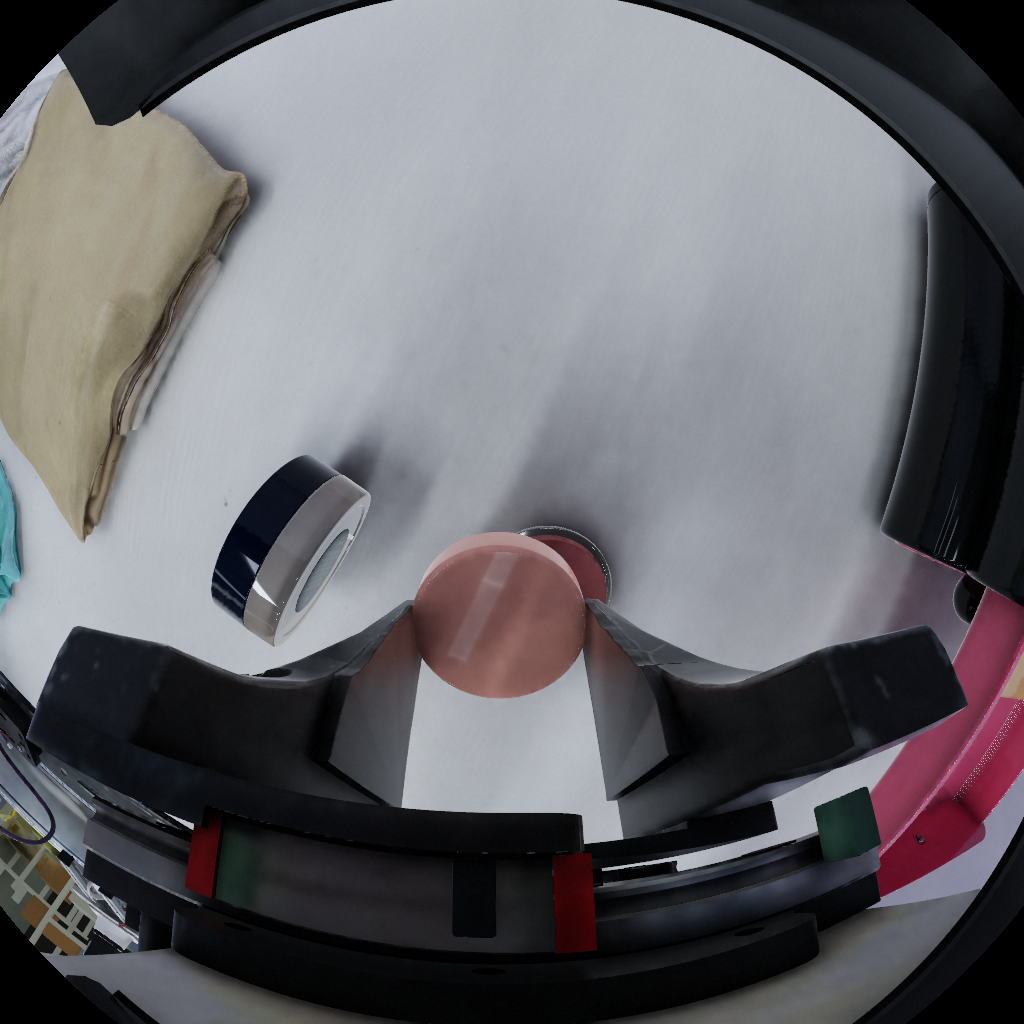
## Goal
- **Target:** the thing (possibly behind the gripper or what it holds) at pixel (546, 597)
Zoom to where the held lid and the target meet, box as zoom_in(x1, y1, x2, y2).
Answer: zoom_in(310, 390, 650, 730)
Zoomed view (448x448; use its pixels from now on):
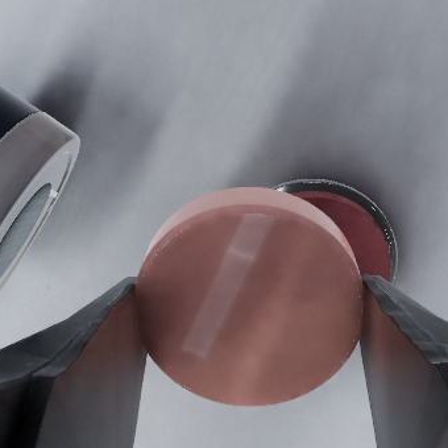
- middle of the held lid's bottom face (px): [249, 291]
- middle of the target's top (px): [311, 273]
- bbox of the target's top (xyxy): [229, 196, 391, 342]
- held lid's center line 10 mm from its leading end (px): [249, 310]
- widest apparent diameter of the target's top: 161 px
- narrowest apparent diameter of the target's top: 143 px
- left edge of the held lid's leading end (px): [142, 296]
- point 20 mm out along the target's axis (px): [317, 306]
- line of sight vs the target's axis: 26.3°
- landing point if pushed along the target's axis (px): [251, 253]
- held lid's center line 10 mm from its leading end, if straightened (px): [248, 310]

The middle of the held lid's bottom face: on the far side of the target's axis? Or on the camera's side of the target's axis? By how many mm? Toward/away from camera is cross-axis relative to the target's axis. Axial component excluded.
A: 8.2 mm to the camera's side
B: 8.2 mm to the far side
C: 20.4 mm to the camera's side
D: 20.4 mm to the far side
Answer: A

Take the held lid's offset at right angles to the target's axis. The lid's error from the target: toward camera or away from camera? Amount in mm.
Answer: Toward camera, 8.2 mm.

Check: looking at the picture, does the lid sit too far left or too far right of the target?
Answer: Too far left

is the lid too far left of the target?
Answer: yes
